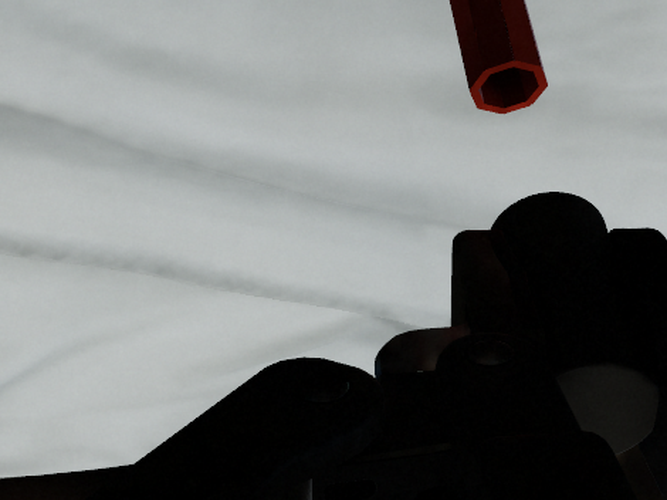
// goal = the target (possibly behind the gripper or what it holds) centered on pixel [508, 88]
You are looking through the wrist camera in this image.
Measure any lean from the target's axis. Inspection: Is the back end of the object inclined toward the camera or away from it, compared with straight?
The back end is inclined 18° toward the camera.

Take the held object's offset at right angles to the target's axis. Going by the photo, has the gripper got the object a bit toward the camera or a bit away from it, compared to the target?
A bit toward the camera, 4 mm.

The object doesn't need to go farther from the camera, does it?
Yes, it does.
